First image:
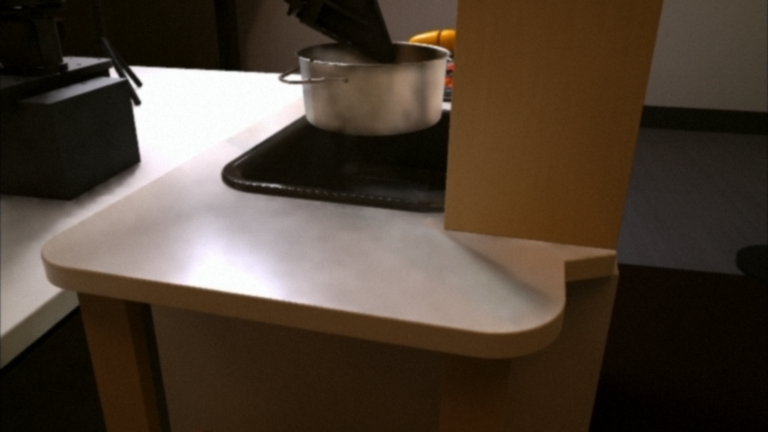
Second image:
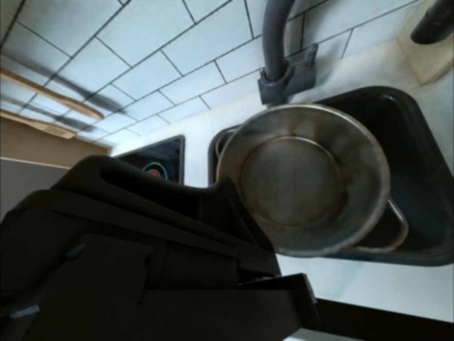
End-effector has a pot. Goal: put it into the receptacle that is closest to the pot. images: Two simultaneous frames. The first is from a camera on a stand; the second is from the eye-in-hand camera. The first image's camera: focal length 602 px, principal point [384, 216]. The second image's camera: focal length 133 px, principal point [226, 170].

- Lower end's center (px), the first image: [373, 118]
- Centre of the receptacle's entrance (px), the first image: [381, 140]
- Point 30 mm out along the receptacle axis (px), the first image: [381, 103]
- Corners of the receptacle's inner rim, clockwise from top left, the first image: [218, 176], [332, 102], [496, 114], [463, 203]
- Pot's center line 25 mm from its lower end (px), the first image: [373, 87]
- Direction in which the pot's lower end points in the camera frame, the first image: [0.00, 0.92, 0.40]
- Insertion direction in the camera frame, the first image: [-0.02, 0.92, 0.40]
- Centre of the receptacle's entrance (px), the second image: [291, 173]
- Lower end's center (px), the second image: [284, 180]
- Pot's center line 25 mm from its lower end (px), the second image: [283, 177]
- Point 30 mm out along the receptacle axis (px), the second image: [292, 168]
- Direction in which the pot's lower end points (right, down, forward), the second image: [0.41, 0.19, 0.89]
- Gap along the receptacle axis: 14.9 mm
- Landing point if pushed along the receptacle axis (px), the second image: [284, 182]
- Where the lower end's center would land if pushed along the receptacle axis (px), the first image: [373, 136]
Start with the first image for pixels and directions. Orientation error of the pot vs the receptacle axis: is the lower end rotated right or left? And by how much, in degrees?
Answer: 1° right
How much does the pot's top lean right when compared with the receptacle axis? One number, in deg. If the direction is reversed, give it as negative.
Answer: -1
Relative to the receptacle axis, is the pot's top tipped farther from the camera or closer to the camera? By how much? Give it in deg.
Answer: 0°
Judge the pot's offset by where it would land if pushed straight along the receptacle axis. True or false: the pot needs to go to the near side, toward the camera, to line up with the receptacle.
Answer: True
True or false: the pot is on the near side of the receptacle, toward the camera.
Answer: False
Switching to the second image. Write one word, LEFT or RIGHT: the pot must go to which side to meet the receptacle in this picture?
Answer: RIGHT
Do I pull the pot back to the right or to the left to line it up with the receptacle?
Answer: right
